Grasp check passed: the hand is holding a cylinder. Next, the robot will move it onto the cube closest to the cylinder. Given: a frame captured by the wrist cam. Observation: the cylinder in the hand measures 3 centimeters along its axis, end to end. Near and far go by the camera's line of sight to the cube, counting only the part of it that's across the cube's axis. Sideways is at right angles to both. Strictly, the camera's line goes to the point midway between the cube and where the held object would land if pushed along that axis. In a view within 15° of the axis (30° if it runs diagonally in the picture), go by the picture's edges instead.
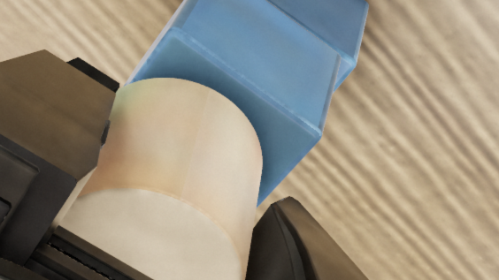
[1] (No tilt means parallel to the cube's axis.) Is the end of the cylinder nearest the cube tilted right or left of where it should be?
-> left
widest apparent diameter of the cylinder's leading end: 180 px
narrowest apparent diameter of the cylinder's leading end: 148 px
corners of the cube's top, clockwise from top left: (171, 24), (326, 137), (223, 246), (81, 148)
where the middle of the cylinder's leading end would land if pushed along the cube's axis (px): (177, 146)
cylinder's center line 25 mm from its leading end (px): (144, 253)

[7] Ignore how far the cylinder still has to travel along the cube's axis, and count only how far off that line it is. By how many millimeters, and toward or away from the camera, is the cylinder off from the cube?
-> 2.4 mm away from the camera.
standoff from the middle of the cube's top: 0.0030 m
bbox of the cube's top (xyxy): [81, 24, 326, 246]
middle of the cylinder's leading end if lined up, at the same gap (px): (194, 152)
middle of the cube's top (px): (199, 142)
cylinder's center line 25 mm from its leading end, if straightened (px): (128, 247)
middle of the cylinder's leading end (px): (173, 155)
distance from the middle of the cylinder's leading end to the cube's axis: 0.0038 m
